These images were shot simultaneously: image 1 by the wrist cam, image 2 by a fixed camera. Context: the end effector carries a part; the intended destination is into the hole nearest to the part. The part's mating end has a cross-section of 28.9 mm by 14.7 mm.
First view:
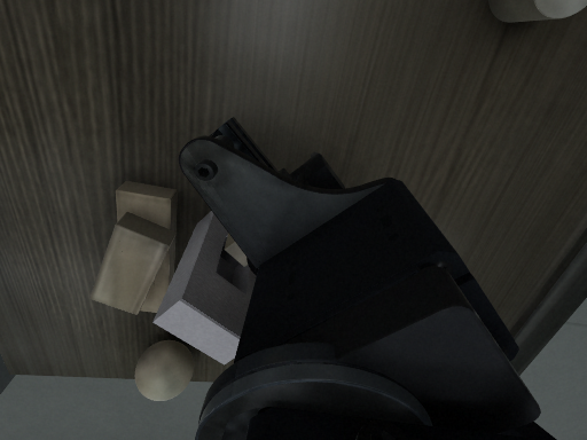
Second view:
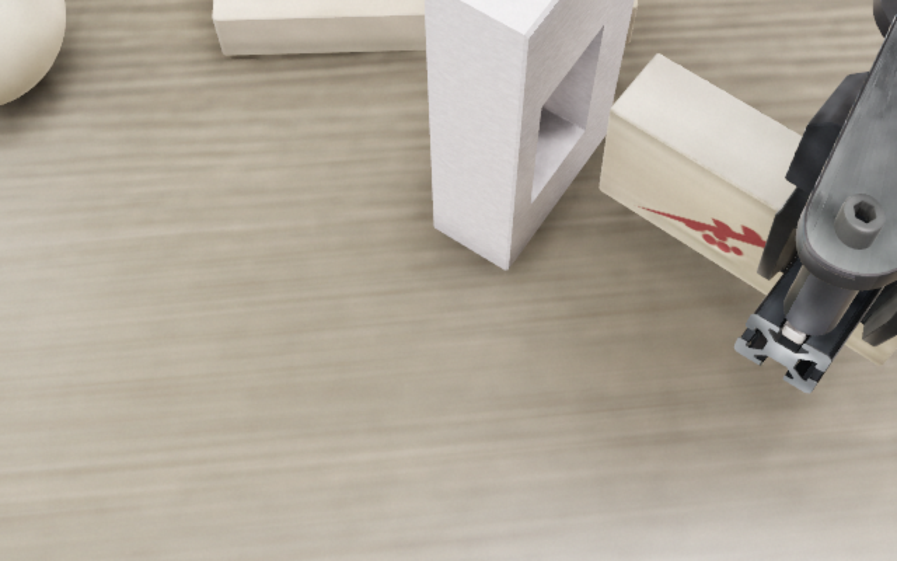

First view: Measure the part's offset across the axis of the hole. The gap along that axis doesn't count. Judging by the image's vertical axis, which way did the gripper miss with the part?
Up
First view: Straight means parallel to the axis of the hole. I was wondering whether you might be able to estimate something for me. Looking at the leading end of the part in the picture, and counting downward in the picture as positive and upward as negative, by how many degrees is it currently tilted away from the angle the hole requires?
-4°
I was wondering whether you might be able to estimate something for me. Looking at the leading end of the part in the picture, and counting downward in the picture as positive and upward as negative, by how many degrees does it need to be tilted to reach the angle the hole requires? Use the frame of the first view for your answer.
+4°
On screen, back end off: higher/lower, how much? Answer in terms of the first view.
Lower, 4°
